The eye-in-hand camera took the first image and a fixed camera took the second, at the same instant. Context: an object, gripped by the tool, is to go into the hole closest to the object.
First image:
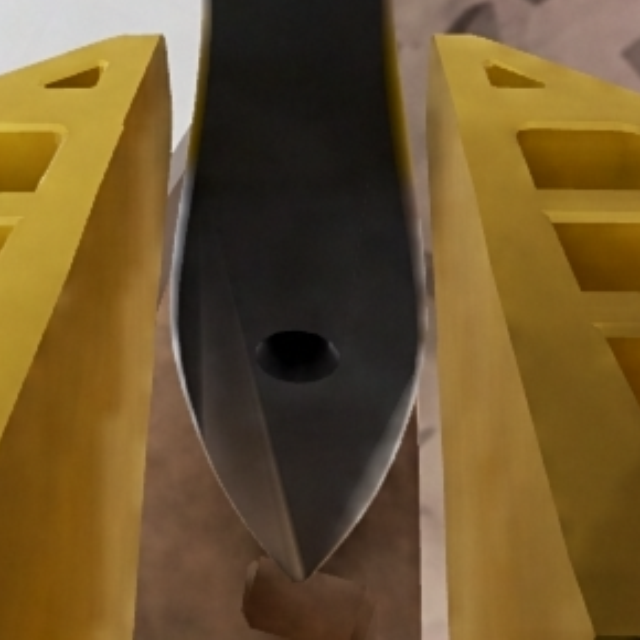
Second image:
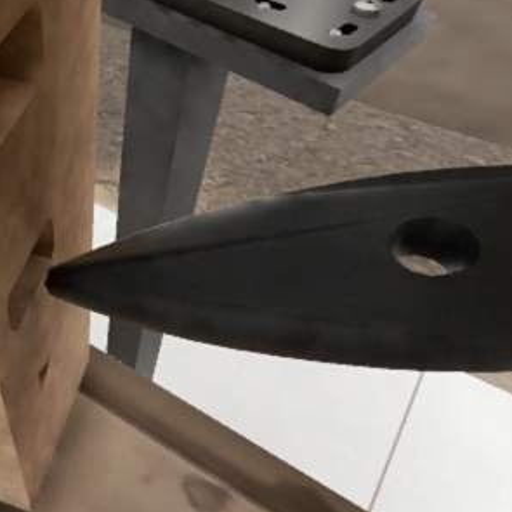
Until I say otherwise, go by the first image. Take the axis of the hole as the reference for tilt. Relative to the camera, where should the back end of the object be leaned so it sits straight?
Away from the camera
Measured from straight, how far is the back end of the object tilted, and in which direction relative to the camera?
14°, toward the camera
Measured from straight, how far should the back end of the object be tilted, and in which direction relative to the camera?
14°, away from the camera
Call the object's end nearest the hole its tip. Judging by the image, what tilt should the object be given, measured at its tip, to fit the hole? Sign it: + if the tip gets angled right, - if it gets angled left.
-8°
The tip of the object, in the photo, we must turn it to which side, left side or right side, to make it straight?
left
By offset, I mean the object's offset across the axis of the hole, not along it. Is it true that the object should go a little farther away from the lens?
No
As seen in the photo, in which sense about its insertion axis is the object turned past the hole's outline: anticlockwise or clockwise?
anticlockwise
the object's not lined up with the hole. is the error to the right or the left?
to the left
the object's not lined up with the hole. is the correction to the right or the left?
to the right
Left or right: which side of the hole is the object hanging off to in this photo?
left
